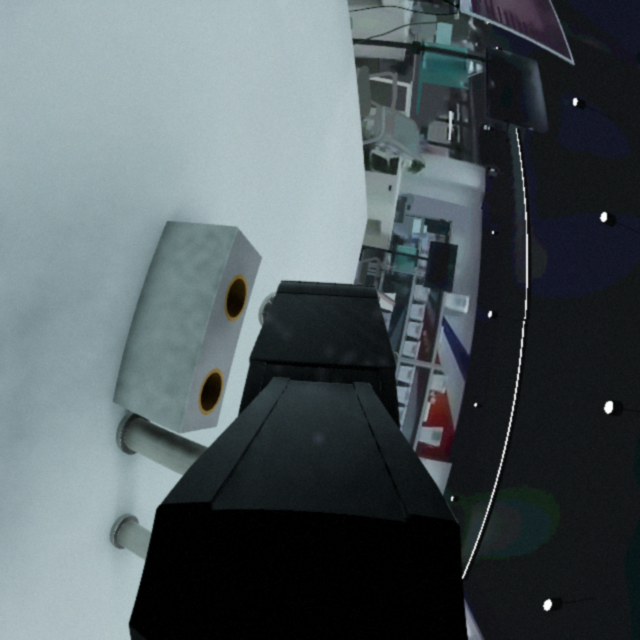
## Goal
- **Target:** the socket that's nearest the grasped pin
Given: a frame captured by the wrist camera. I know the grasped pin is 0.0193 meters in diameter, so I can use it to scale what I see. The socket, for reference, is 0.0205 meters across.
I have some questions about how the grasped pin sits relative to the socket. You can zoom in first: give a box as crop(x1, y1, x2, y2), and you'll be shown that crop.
crop(180, 230, 320, 370)
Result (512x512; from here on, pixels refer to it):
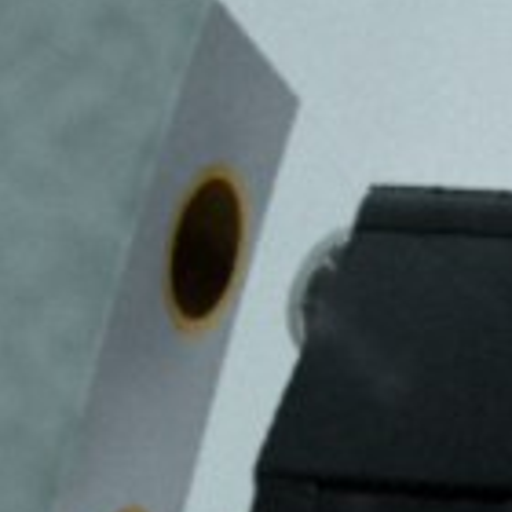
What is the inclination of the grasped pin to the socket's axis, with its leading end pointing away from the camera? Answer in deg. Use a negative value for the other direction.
25.9
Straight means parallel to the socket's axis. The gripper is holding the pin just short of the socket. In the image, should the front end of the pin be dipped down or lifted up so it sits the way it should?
down
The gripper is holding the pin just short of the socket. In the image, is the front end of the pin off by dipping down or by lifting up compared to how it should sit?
up
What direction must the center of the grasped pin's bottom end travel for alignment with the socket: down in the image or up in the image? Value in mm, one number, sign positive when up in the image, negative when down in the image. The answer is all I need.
2
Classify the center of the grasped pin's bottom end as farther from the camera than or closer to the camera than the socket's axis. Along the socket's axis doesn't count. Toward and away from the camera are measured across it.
Closer
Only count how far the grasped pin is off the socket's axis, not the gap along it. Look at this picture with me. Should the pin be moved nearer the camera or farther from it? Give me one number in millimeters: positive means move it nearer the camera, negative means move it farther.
-7 mm
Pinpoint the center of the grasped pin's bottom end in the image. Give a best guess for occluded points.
(344, 294)
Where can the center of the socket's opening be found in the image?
(207, 249)
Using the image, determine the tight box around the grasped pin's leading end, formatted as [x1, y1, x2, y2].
[284, 222, 399, 363]
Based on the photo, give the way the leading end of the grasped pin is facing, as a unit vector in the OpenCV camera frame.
[-0.73, -0.35, 0.59]
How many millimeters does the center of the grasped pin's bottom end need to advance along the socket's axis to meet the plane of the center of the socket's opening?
24 mm
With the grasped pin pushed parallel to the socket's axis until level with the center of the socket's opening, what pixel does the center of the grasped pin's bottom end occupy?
(181, 260)
